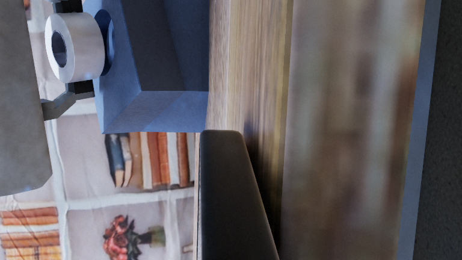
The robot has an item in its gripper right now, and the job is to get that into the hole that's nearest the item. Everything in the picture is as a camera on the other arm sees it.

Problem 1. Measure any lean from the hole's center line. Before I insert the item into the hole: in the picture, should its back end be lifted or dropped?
Lifted

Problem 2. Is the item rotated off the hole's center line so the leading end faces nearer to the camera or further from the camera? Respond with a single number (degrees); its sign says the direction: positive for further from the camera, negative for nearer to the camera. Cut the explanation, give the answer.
5.5

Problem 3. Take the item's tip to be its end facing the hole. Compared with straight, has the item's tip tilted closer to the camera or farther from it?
Farther from the camera.

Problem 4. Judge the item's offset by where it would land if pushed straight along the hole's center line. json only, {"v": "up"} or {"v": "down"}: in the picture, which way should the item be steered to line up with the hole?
{"v": "up"}

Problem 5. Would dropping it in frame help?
No

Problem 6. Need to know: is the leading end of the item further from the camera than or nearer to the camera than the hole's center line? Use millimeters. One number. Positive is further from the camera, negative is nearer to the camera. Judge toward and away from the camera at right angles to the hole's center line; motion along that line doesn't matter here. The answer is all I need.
-1.1
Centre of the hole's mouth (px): (101, 42)
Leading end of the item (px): (89, 46)
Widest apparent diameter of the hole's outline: 67 px
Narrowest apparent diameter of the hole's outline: 25 px
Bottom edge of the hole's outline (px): (101, 75)
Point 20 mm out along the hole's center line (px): (77, 41)
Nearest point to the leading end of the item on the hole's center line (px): (88, 42)
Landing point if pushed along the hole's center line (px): (102, 46)
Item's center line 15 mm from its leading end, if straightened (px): (70, 44)
